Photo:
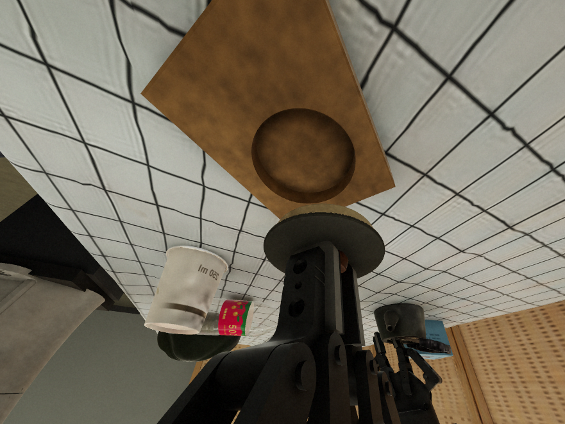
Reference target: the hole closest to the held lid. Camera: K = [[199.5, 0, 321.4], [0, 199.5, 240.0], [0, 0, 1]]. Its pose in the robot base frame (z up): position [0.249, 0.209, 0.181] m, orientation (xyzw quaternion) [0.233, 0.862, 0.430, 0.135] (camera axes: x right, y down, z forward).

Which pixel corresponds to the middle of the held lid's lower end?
(324, 239)

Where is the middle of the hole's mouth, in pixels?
(304, 165)

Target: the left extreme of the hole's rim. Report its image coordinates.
(252, 160)

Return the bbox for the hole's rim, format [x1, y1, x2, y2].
[251, 108, 355, 203]

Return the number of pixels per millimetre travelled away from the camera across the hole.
1.5

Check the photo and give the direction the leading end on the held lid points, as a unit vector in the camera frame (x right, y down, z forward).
[0.05, -0.79, 0.61]

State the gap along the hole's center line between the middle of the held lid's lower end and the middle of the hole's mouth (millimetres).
43.1

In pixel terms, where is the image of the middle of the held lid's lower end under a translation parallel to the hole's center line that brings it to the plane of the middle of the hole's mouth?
(326, 187)

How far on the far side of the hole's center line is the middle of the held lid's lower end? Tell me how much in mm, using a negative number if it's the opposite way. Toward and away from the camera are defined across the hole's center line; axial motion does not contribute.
14.9

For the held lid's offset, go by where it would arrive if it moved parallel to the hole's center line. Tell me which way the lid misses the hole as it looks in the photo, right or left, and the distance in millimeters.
Right, 15.0 millimeters

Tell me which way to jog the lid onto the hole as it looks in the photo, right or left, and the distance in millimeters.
Left, 15.0 millimeters

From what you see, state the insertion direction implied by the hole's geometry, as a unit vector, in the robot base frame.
[0.00, 0.00, -1.00]

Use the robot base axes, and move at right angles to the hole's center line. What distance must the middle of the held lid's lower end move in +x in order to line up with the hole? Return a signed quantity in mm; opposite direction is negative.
3.2

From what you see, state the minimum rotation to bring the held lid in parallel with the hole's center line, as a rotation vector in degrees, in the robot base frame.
[-1, 0, 0]

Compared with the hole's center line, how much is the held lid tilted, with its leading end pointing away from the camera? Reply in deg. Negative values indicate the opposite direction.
1

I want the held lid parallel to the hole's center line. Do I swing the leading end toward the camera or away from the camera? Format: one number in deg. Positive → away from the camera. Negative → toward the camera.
-1
